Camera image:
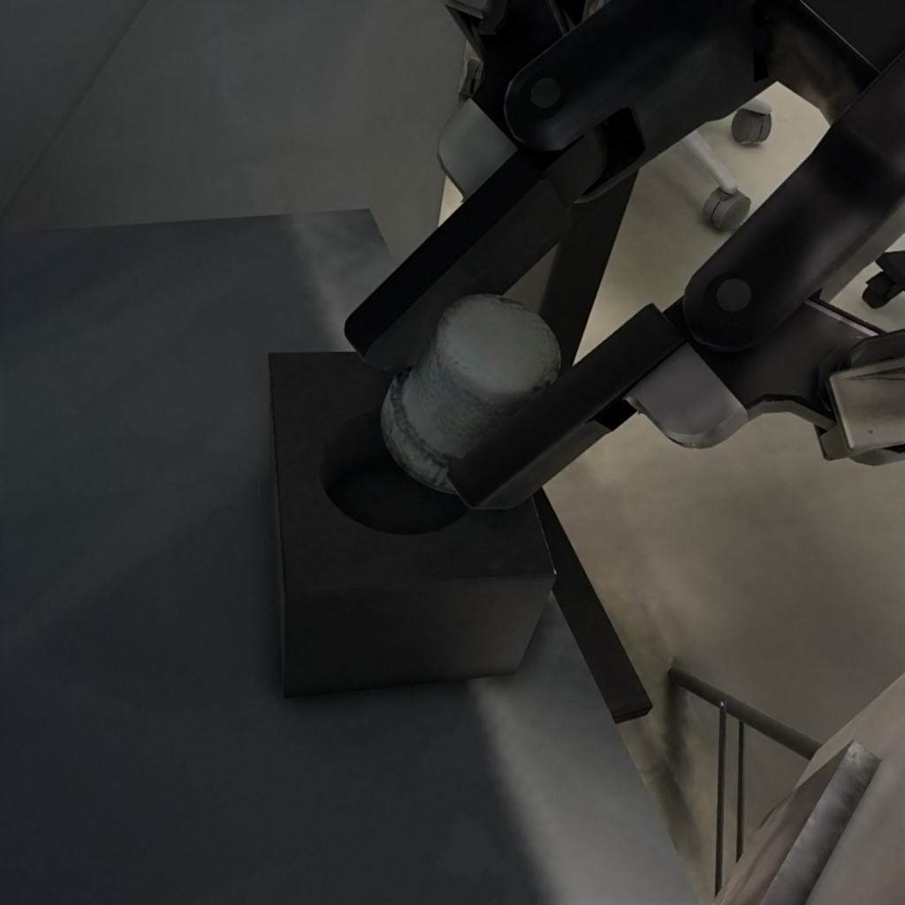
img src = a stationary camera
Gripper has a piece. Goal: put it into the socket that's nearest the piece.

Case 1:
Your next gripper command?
Swing the piece's rear end 10° to the left and 7° away from the viewer, pivoting on its lower end. Move the piece 7 mm to the left and 6 mm toward the viewer. Then guide it straight in.
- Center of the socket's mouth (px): [401, 467]
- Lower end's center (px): [451, 431]
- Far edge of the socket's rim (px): [413, 410]
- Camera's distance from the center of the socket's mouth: 14.8 cm
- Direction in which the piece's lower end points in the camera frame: [-0.30, 0.52, 0.80]
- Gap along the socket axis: 5 mm
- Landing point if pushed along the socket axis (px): [447, 451]
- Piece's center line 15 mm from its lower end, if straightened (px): [465, 367]
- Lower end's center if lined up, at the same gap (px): [404, 447]
